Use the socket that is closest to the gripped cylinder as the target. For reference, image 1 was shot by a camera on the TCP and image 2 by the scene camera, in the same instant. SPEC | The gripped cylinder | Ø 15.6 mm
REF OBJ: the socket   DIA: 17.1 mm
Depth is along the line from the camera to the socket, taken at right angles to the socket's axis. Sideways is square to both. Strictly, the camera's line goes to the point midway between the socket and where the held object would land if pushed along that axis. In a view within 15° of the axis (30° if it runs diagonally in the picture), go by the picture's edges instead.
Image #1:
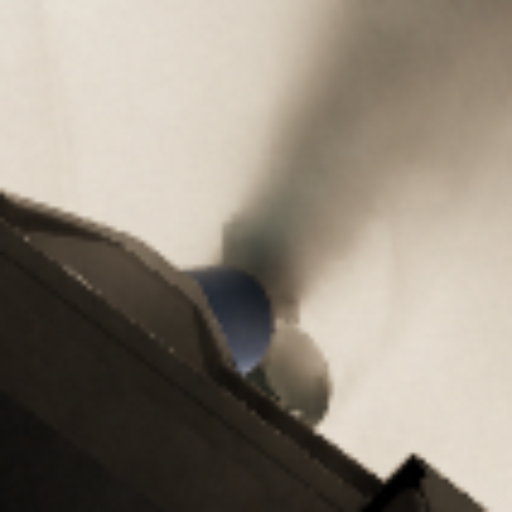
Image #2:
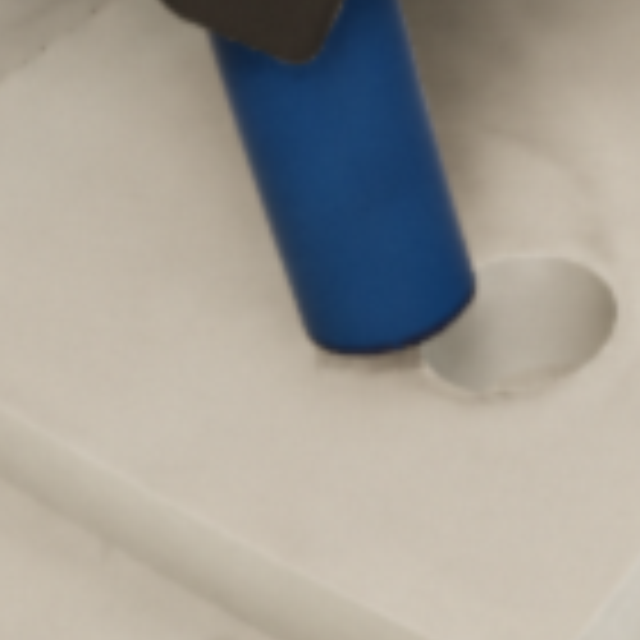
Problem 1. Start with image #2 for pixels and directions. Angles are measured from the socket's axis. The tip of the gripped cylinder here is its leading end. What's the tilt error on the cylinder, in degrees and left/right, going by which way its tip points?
2° right

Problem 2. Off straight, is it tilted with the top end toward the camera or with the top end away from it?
Top away

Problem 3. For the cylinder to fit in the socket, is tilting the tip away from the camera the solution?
Yes

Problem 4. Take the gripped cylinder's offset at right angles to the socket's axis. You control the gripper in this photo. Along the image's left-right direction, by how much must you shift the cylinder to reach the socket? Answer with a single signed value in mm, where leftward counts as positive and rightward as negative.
-10.2 mm
